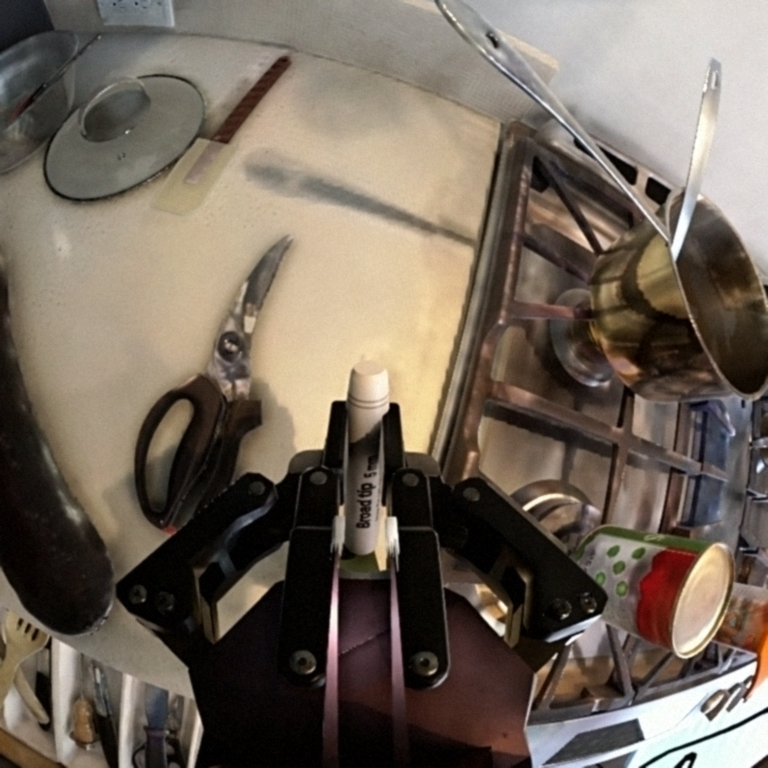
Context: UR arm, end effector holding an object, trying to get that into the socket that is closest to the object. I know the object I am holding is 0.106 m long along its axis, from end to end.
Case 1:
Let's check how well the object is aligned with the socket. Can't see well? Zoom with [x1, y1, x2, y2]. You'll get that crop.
[280, 430, 430, 580]
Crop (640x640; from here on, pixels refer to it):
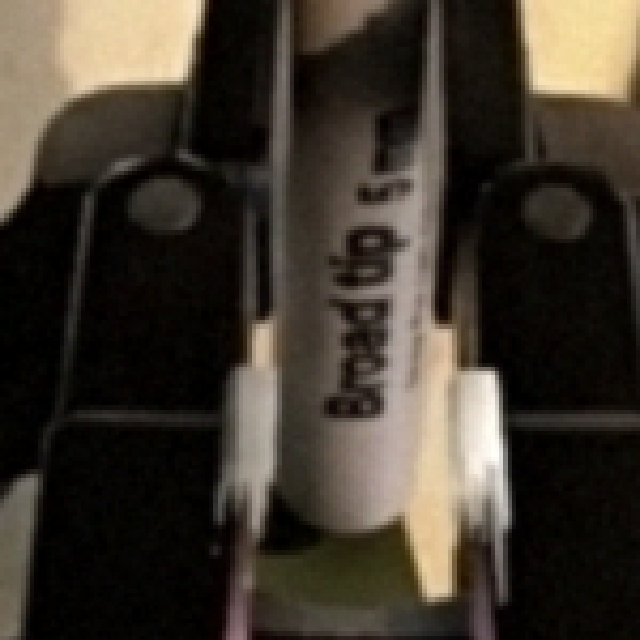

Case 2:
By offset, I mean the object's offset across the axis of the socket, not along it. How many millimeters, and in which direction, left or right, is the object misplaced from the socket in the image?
9 mm, right

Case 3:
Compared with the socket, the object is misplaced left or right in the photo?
Right

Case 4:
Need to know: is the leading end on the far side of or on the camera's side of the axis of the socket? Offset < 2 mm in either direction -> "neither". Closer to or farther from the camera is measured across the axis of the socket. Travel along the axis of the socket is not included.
Far side

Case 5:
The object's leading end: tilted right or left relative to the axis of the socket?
Right

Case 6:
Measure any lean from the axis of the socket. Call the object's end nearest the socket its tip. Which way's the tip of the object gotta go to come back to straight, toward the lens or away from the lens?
Toward

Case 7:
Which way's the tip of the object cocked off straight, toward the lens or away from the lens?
Away
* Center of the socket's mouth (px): (254, 505)
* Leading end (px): (346, 473)
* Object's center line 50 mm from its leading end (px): (357, 202)
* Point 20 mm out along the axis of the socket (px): (302, 379)
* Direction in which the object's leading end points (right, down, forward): [-0.06, 0.84, 0.53]
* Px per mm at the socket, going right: 8.0
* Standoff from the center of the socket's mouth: 0.007 m
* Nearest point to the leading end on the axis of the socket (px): (270, 463)
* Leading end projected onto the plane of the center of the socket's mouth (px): (329, 516)
